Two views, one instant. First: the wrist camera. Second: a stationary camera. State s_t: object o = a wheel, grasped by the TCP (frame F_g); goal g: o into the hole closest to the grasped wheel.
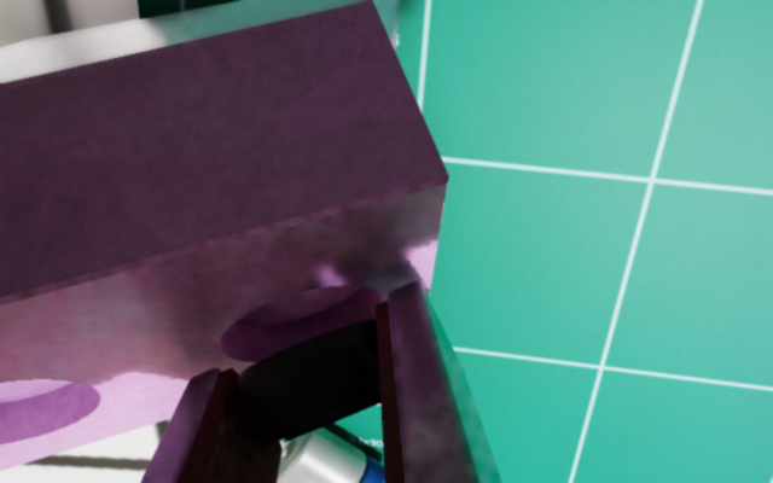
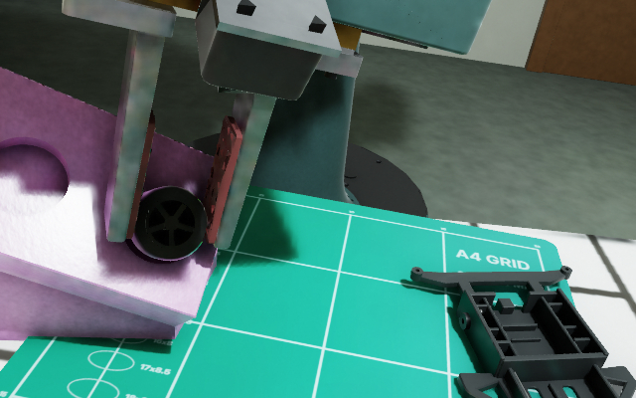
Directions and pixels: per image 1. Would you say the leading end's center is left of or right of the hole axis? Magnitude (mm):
0.2 mm right
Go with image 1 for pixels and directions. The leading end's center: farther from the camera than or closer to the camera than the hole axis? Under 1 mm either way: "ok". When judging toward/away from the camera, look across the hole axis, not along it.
ok
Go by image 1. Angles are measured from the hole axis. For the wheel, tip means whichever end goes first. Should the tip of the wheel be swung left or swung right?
It should be swung right.
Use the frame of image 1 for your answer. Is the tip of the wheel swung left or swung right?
It's swung left.
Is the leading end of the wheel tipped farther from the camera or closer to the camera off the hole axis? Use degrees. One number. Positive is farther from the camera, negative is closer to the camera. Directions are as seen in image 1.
-13.1
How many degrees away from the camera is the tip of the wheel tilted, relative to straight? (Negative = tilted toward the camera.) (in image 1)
-13.1°
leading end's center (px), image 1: [312, 347]
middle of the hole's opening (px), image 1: [304, 326]
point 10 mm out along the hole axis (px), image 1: [321, 386]
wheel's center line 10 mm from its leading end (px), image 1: [335, 409]
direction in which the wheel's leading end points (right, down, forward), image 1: [-0.37, -0.90, 0.21]
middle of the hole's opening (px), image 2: [161, 226]
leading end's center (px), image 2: [164, 223]
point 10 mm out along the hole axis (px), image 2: [167, 218]
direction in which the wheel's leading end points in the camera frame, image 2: [-0.44, 0.04, 0.90]
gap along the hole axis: 3.7 mm
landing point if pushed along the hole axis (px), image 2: [162, 225]
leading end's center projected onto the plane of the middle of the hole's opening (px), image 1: [306, 325]
